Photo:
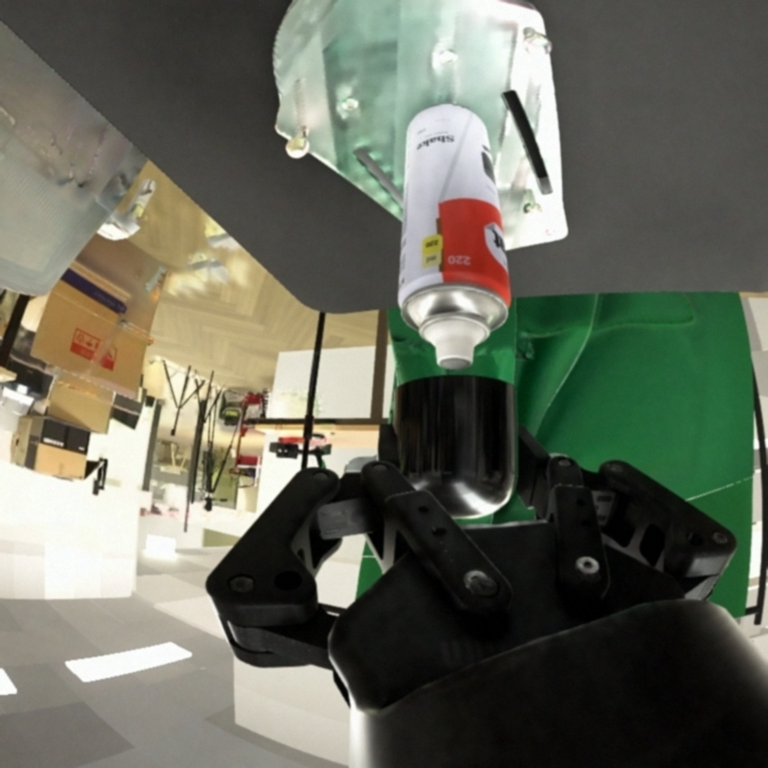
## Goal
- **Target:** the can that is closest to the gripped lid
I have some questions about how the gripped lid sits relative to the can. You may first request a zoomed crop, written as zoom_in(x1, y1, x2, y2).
zoom_in(320, 310, 550, 540)
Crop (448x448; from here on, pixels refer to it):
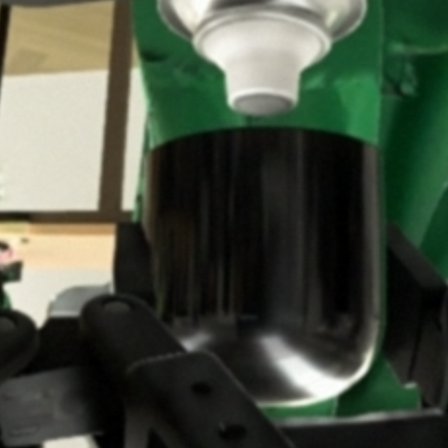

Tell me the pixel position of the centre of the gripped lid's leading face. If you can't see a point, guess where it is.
[263, 163]

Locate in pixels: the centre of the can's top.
[262, 105]

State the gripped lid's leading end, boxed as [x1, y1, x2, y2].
[144, 125, 383, 191]

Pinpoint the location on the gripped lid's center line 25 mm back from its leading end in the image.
[263, 275]

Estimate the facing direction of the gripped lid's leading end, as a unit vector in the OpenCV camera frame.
[0.04, -0.96, 0.29]

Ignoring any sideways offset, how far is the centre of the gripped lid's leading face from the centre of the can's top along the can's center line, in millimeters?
12.7 mm

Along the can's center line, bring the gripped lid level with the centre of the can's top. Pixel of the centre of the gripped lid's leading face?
[264, 110]

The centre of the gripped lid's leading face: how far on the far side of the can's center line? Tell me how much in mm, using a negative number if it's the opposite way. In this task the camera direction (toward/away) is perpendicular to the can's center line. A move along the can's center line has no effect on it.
2.8
